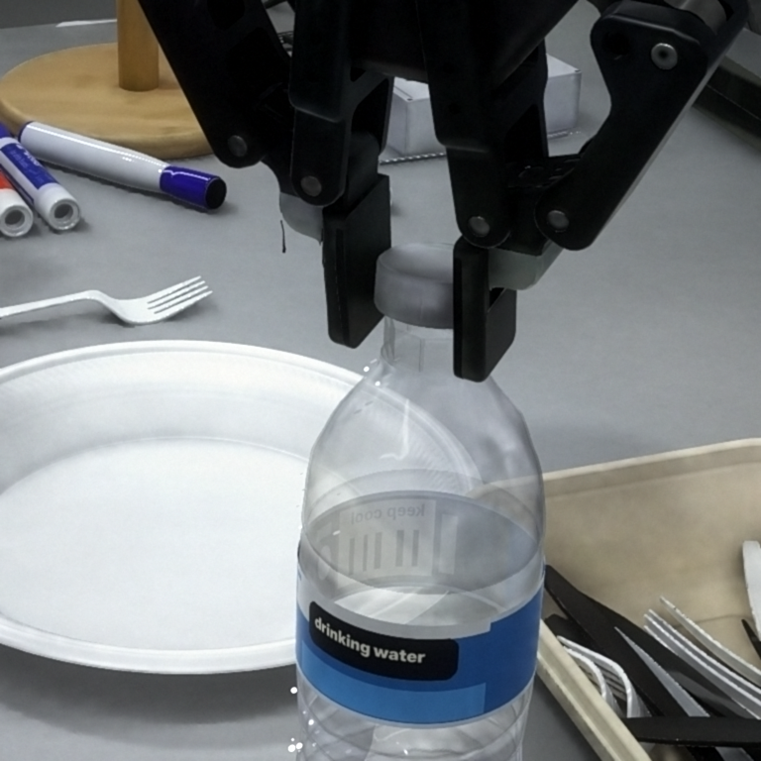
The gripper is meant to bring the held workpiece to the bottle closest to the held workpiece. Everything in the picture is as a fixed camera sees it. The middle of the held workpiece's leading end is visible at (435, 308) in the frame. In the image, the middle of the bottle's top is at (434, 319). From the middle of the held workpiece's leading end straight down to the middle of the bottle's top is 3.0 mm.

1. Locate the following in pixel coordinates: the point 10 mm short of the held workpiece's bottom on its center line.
(439, 268)
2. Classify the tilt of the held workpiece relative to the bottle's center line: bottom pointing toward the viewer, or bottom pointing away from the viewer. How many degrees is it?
toward, 6 deg
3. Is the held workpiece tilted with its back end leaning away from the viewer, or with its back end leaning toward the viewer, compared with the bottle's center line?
away
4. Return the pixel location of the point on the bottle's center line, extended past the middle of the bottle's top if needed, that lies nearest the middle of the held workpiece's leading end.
(435, 308)
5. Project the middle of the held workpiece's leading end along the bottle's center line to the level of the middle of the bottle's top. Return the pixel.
(435, 320)
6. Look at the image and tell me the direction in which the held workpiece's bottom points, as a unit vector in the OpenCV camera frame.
[-0.08, 0.92, 0.38]
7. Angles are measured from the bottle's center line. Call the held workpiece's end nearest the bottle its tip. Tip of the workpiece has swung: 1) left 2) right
1
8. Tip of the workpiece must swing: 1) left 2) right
2
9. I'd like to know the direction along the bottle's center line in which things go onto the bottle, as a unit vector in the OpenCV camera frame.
[-0.04, 0.88, 0.47]
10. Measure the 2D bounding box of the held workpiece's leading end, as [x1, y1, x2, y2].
[373, 287, 498, 331]
